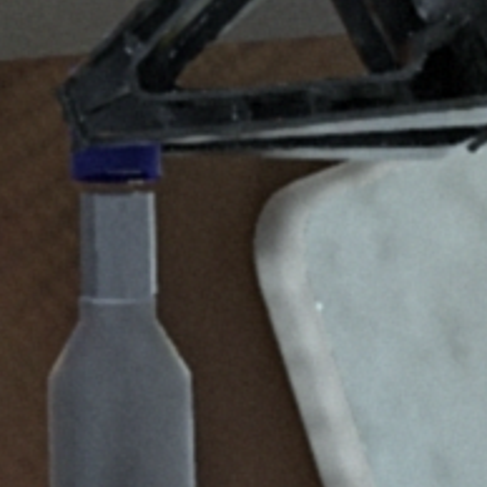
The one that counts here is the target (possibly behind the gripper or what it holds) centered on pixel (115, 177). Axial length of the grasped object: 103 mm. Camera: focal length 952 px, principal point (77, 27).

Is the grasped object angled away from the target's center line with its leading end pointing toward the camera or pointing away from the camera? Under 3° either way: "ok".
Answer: Toward

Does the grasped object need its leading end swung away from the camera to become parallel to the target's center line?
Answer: Yes

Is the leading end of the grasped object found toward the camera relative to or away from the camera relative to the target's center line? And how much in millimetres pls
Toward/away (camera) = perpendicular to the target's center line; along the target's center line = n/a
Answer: Can't tell exactly from this view: probably between 23.0 mm toward and 6.0 mm toward. I'd look again from closer, or from another side.
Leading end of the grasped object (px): (116, 192)
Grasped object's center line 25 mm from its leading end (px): (120, 331)
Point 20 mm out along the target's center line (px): (118, 282)
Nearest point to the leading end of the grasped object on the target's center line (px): (116, 198)
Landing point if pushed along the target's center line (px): (116, 170)
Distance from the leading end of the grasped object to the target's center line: 10.0 mm
